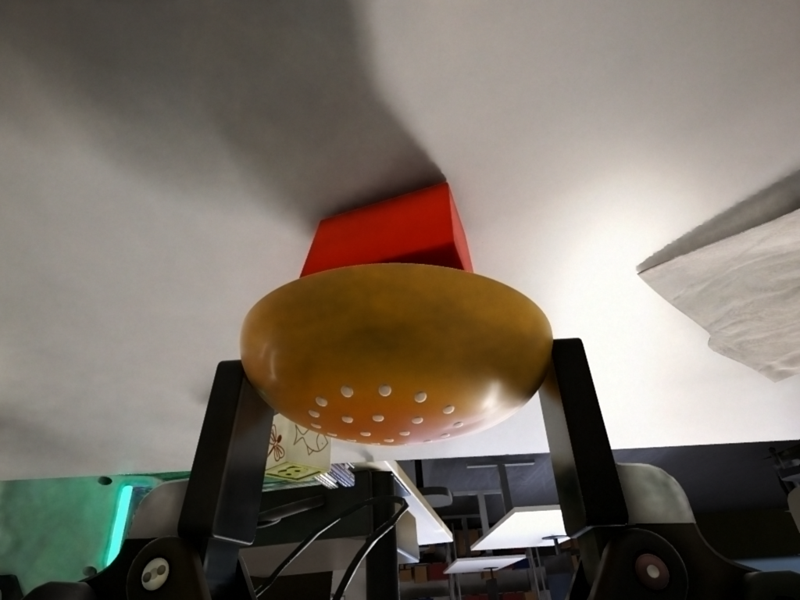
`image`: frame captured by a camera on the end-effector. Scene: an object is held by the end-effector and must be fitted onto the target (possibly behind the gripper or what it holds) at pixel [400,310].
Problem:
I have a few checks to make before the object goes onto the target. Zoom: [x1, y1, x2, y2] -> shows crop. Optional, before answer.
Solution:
[190, 150, 620, 580]
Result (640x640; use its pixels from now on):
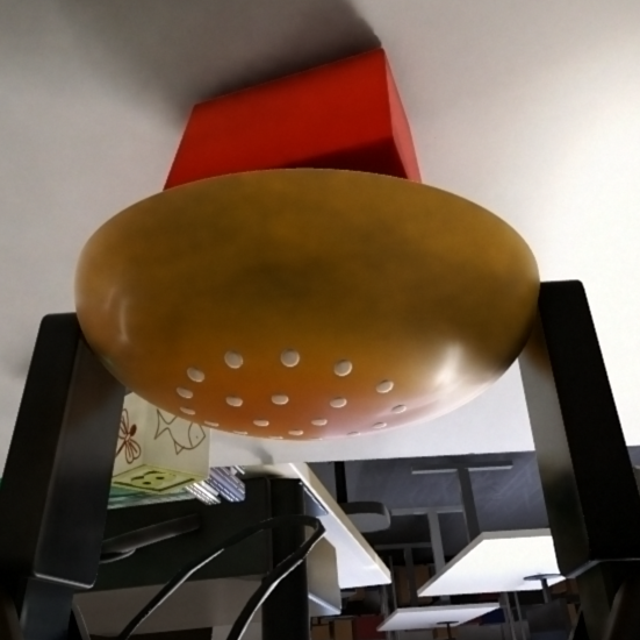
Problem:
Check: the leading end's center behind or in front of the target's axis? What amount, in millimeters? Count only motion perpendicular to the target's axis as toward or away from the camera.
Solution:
in front, 0.6 mm
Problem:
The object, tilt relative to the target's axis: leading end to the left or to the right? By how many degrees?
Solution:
right, 3°
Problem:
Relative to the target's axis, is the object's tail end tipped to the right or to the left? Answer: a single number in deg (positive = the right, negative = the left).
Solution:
-3
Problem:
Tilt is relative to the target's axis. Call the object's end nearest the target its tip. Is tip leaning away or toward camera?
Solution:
toward
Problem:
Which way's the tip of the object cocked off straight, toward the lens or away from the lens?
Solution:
Toward
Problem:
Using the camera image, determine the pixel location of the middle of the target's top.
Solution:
(313, 239)
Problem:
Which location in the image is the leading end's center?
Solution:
(307, 302)
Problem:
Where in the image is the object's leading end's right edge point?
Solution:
(530, 300)
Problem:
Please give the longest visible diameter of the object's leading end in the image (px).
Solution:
460 px
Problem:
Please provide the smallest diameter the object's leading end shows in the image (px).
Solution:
211 px
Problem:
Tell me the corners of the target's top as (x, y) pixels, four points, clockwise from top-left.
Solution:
(155, 201), (395, 136), (443, 270), (255, 310)
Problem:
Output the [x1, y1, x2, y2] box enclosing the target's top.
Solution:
[155, 136, 443, 310]
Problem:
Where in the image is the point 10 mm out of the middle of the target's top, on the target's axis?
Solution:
(316, 288)
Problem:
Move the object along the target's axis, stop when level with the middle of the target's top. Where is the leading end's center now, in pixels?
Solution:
(304, 238)
